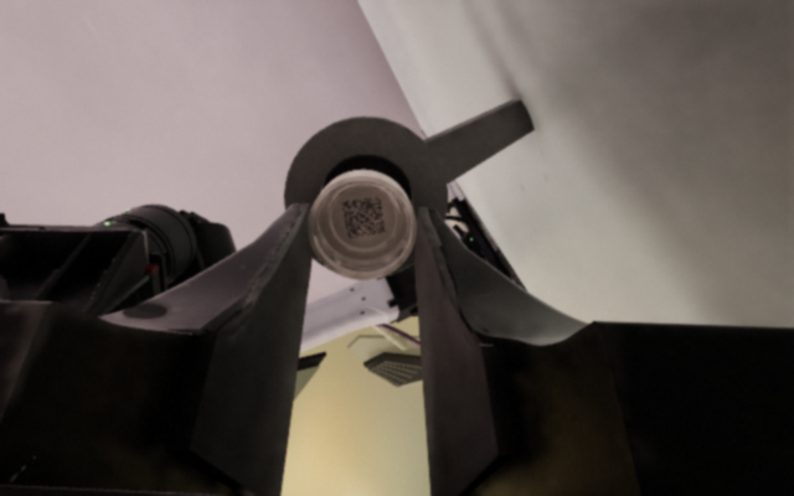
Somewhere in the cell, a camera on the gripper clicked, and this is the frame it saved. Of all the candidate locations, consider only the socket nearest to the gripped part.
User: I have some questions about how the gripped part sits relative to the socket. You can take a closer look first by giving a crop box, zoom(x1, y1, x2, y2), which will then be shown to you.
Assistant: zoom(260, 140, 450, 330)
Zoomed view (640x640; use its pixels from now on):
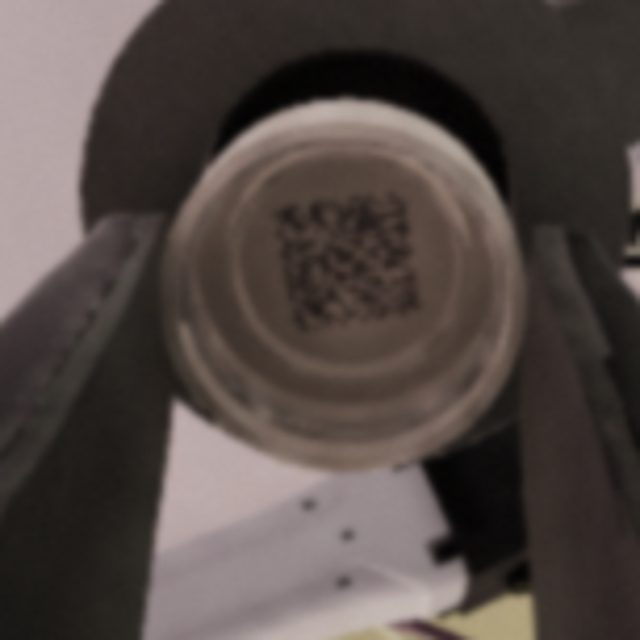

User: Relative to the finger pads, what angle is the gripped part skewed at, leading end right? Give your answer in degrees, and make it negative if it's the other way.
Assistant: 0
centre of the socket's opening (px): (357, 207)
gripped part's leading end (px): (348, 258)
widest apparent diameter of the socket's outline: 316 px
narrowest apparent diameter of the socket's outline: 308 px
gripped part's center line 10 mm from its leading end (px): (345, 289)
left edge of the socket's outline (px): (199, 208)
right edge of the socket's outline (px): (515, 206)
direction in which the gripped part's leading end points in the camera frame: [-0.03, -0.32, 0.95]
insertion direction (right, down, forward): [-0.04, -0.28, 0.96]
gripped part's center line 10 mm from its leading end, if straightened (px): (345, 284)
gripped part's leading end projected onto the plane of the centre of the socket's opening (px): (354, 209)
